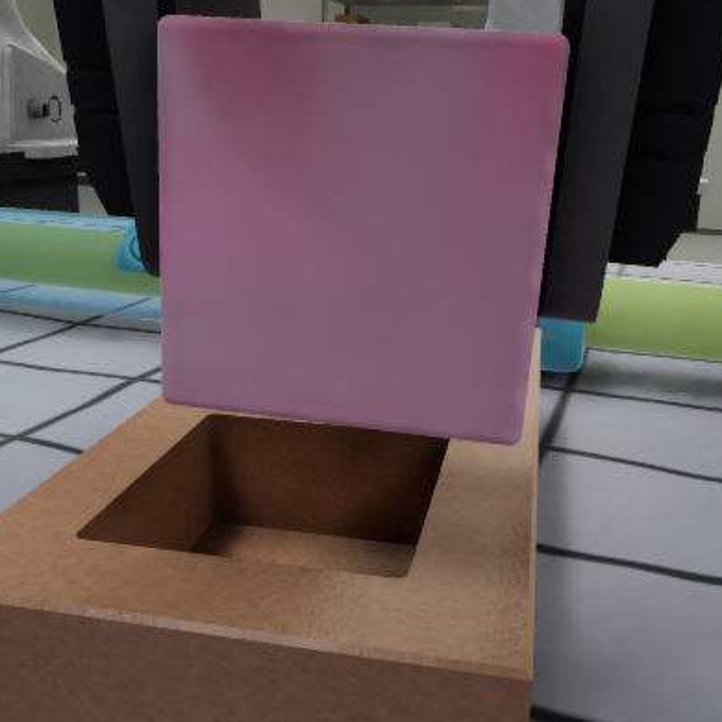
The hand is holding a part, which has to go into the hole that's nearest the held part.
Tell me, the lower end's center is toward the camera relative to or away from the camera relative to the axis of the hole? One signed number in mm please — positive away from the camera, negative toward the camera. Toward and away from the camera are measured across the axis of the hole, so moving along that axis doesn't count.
-7.1

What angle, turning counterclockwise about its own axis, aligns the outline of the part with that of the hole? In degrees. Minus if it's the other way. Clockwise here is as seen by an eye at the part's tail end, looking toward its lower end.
-1

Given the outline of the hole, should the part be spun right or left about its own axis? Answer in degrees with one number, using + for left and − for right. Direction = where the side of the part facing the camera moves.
1

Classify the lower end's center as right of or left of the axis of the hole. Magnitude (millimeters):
Right, 9.3 mm

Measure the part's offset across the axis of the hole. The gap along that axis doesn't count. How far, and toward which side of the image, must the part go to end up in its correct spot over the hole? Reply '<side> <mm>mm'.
left 9.3mm

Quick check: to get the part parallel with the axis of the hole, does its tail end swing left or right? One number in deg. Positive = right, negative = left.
-1

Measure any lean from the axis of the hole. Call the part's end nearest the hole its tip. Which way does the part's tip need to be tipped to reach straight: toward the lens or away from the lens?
Toward the lens, by 2°.

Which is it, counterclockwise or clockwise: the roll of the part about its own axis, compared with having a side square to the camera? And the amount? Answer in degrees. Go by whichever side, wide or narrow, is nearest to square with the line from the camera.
Clockwise, 10 degrees

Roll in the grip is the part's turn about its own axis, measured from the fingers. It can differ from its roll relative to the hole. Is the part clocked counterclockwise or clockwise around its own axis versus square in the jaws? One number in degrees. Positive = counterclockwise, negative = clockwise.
0

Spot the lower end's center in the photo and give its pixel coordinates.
(371, 364)

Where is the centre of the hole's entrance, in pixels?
(288, 479)

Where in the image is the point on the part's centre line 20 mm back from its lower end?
(381, 181)

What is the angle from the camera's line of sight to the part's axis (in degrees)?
70 degrees

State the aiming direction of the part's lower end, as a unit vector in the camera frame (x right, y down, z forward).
[-0.06, 0.96, 0.28]

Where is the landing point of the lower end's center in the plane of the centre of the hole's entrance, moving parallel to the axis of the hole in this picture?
(367, 506)

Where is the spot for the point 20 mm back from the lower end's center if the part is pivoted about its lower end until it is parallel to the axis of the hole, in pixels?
(376, 180)
